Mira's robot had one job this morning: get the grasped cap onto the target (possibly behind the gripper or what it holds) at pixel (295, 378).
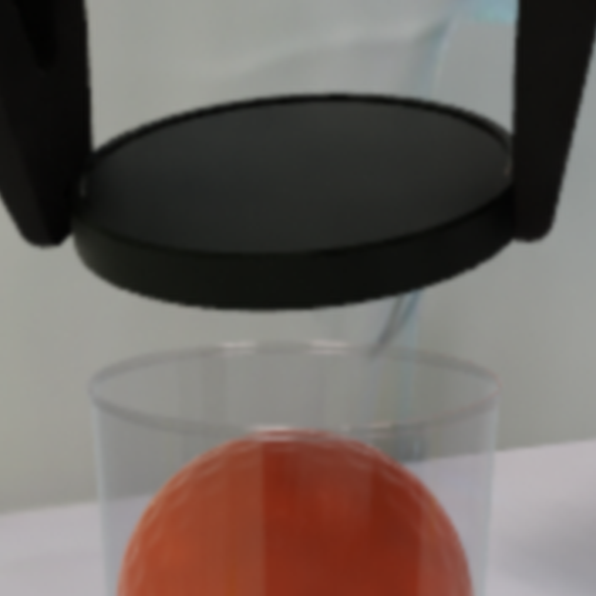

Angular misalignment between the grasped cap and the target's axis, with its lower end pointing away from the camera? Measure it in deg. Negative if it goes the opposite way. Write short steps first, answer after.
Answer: If it were straight, the grasped cap would be seen about 85° from end-on
It's seen about 70° from end-on
Its upper end leans 85 - 70 = 15° closer to the camera, so its lower end points farther from the camera
Final answer: 15
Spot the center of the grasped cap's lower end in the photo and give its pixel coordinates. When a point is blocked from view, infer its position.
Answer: (298, 215)
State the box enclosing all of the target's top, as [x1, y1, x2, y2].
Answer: [86, 340, 504, 427]
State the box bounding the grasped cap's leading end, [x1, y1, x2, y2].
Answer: [74, 139, 525, 311]
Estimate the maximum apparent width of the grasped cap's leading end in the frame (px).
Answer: 452
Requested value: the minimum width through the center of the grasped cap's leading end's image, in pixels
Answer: 169
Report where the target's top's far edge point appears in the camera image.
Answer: (295, 340)
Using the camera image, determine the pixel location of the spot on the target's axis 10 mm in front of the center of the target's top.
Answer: (295, 282)
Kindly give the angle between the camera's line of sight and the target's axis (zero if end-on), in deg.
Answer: 79
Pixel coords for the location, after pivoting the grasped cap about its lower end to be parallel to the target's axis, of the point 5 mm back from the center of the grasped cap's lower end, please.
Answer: (298, 162)
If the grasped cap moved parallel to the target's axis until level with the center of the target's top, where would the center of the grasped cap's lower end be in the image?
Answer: (298, 379)
